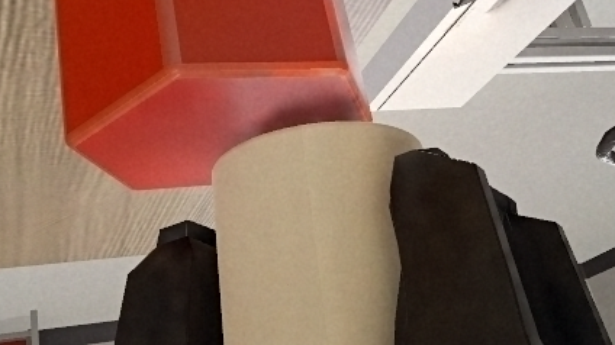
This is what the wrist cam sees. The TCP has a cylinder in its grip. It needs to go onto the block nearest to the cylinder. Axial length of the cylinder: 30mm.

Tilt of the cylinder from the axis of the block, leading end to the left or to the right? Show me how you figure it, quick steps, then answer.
Leading end at [316, 161]
20 mm back along its center line: [336, 312]
If it were straight, that would be at [348, 310]
The difference has a component of 11.9 px to the left
At about 8.02 px/mm, that's 11.9 / 8.02 = 1.5 mm
Its tail end leans asin(1.5 / 20) = 4° that way, so its leading end points to the right
Answer: right
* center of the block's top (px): [229, 138]
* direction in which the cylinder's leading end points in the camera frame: [-0.11, -0.90, 0.43]
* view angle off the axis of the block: 68°
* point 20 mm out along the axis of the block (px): [253, 282]
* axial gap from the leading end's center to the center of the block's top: 5.6 mm
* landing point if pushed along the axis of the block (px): [308, 123]
